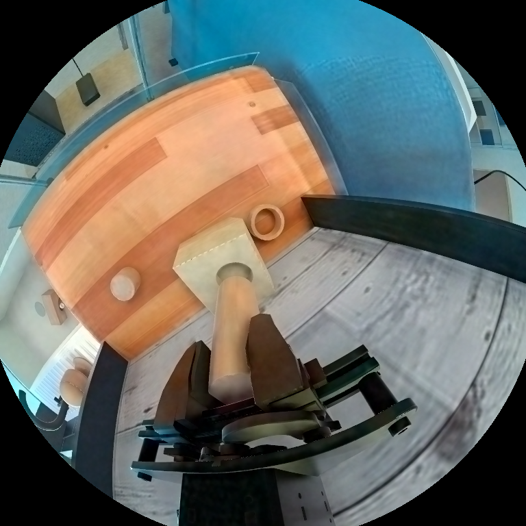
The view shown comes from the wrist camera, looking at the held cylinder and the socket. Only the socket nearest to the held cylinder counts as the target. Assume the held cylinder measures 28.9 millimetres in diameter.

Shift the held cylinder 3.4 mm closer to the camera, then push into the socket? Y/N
No. Swing the held cylinder's back end 2 degrees right and 16 degrees farther from the camera, pivoting on its leading end. Then make that move, and guide it straight in.
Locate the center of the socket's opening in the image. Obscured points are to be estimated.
(234, 277)
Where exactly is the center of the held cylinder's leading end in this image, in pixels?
(236, 292)
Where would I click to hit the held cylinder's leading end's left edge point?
(218, 294)
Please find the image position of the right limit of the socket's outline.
(253, 275)
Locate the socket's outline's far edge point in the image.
(236, 291)
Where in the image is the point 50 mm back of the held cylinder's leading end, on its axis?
(238, 334)
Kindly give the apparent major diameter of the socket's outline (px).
37 px
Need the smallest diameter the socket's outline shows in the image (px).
29 px
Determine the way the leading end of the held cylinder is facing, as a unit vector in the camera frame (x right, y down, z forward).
[-0.14, -0.34, 0.93]
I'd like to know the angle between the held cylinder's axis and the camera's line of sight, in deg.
28 degrees
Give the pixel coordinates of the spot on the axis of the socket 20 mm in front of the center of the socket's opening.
(236, 294)
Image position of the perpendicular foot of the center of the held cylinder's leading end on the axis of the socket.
(236, 289)
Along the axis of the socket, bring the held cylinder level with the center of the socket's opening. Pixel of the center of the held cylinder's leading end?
(234, 280)
